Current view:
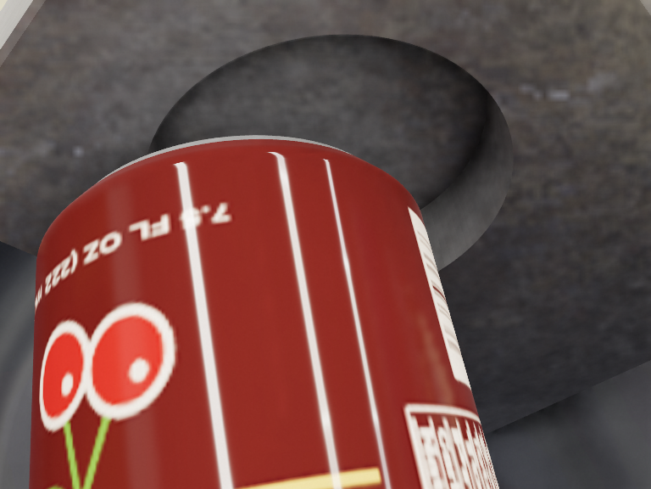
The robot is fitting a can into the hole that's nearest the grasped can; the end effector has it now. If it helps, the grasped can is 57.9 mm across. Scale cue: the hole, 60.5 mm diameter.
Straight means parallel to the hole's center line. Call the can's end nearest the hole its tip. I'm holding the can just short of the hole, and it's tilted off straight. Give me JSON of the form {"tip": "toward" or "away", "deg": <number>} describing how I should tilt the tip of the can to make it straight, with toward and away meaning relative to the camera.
{"tip": "away", "deg": 13}
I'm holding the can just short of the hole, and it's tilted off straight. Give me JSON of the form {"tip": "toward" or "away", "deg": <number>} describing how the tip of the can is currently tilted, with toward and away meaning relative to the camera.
{"tip": "toward", "deg": 13}
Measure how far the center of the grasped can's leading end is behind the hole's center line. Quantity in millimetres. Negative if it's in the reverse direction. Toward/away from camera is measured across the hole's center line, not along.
0
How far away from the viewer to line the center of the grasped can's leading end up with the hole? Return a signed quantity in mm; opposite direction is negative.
0
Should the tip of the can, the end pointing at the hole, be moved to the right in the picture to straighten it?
Yes
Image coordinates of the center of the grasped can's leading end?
[235, 231]
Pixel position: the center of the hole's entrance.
[331, 197]
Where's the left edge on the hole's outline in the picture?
[147, 207]
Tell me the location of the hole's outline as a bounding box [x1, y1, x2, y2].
[144, 34, 513, 304]
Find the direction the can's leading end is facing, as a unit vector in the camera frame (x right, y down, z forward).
[-0.17, -0.87, 0.46]
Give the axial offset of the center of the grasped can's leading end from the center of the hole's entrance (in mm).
6
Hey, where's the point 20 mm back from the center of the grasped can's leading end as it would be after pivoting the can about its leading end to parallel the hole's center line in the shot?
[234, 338]
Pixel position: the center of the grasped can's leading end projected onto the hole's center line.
[334, 224]
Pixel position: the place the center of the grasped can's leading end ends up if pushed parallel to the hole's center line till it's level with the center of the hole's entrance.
[236, 204]
